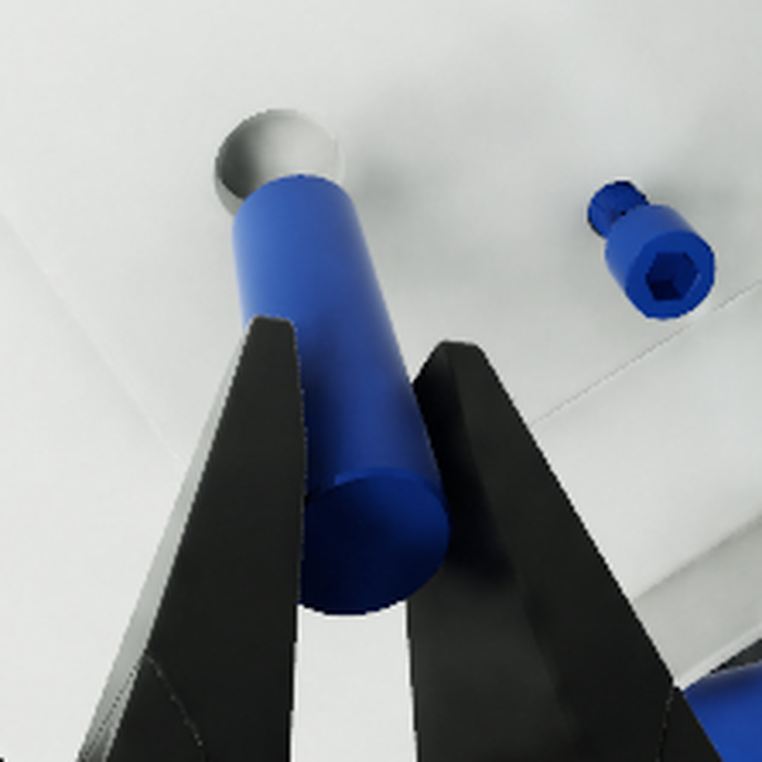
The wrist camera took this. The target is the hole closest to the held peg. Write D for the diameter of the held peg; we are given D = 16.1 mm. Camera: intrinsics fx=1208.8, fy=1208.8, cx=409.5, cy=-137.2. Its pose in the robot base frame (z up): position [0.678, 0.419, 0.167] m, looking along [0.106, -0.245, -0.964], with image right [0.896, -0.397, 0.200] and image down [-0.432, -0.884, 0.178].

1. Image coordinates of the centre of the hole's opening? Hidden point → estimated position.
[279, 171]

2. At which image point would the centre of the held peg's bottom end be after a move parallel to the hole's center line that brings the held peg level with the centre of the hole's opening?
[285, 186]

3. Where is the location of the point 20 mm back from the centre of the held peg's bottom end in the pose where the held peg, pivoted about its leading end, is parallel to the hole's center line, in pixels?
[315, 315]

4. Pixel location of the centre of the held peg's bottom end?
[295, 229]

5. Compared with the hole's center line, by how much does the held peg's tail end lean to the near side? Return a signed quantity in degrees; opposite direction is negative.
-6

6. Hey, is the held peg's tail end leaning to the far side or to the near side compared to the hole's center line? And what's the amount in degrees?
6° to the far side

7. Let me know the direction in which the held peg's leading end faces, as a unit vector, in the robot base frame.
[0.03, 0.10, -0.99]

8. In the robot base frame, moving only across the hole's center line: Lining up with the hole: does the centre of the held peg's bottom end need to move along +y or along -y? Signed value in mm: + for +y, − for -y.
2.4

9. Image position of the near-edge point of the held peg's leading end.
[282, 174]

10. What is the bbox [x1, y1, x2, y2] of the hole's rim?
[214, 110, 342, 230]

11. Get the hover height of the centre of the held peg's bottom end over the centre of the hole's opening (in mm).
12.3

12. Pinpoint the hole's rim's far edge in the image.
[292, 228]

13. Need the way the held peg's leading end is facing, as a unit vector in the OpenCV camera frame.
[-0.21, -0.28, 0.94]

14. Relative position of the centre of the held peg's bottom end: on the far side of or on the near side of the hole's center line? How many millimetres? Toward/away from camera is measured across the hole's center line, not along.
2.4 mm to the far side

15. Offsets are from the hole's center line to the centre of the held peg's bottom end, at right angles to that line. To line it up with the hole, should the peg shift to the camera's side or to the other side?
the camera's side

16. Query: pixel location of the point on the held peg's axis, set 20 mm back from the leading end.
[317, 332]

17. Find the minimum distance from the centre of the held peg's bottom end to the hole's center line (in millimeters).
2.5

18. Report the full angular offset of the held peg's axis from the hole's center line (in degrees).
6
